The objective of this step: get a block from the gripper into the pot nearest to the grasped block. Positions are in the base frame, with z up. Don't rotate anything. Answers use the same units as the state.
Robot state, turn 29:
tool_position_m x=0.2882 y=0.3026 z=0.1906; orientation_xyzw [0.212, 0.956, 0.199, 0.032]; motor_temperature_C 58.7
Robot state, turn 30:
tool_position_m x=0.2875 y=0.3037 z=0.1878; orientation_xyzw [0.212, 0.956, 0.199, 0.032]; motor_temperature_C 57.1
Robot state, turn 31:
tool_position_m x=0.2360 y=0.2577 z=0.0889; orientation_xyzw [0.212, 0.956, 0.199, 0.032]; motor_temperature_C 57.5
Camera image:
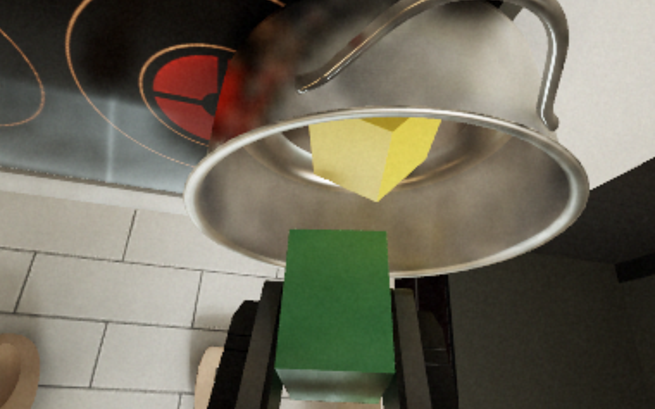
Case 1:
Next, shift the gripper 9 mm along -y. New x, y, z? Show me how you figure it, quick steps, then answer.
Now at x=0.2360 y=0.2577 z=0.0889
Move by x=0.0000 y=-0.0090 z=0.0000
x: 0.2360 + 0.0000 = 0.2360
y: 0.2577 - 0.0090 = 0.2487
z: 0.0889 + 0.0000 = 0.0889
=> x=0.2360 y=0.2487 z=0.0889
